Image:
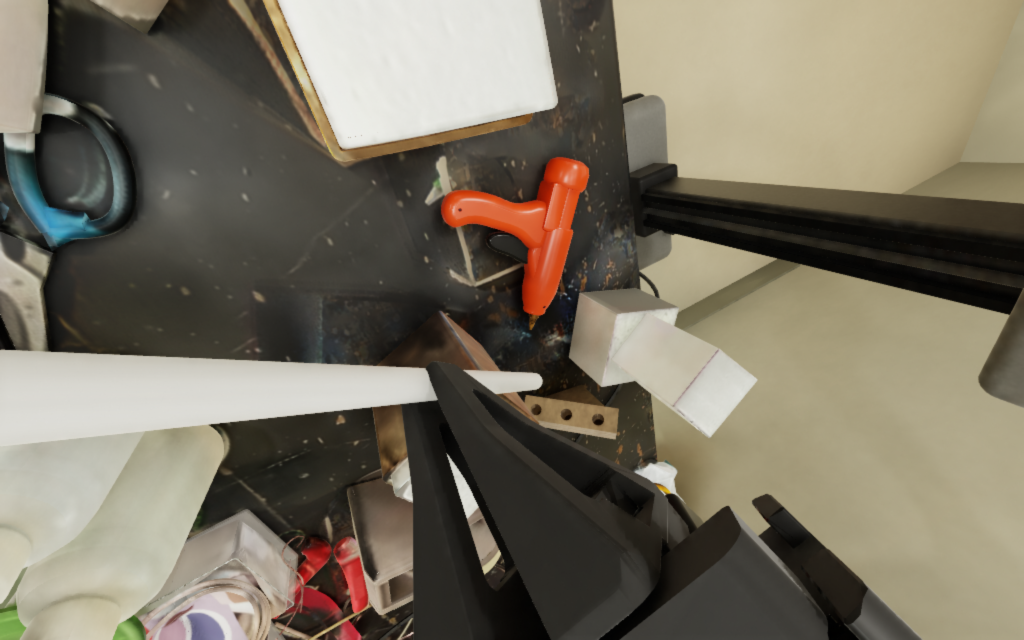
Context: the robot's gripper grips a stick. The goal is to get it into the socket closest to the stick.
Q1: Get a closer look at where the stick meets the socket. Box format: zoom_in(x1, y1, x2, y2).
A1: zoom_in(490, 340, 600, 450)
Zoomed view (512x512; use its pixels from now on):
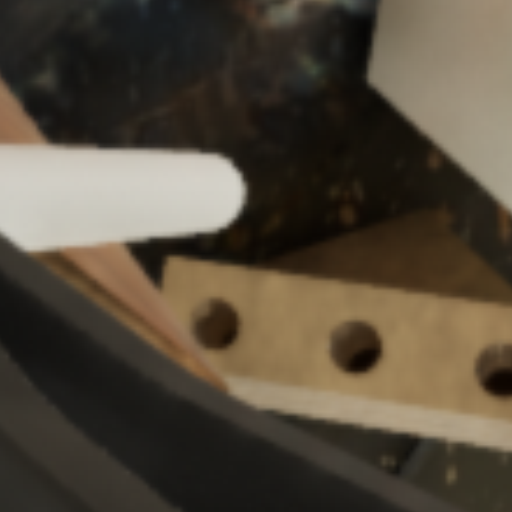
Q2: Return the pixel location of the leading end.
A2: (208, 192)
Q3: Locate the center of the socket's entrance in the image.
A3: (354, 346)
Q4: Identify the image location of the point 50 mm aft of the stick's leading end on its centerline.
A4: (75, 196)
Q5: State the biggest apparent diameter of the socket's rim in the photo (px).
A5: 55 px
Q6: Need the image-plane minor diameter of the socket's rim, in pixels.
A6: 53 px
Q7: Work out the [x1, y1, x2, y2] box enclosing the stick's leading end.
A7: [172, 153, 245, 230]
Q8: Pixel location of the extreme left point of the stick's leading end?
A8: (171, 194)
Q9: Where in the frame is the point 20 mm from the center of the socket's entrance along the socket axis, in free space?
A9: (344, 331)
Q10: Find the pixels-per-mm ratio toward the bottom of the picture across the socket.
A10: 5.0
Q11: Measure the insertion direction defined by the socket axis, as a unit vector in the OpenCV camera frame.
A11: [0.23, 0.38, 0.89]
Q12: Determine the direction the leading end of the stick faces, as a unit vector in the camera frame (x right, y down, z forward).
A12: [0.34, 0.15, 0.93]
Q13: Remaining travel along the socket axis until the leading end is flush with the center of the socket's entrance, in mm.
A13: Hard to tell when looking along the axis: about 114 to 152 mm. A side view would settle it.
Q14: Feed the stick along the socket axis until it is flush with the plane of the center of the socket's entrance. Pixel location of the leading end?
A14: (327, 347)
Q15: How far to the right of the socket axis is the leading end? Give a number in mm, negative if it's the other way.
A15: -5.6
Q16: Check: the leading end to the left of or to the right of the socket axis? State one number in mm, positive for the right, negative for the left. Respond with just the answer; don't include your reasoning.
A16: -5.6
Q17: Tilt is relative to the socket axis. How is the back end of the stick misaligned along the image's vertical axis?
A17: Tilted down
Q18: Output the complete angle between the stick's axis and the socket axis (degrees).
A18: 15.0 degrees
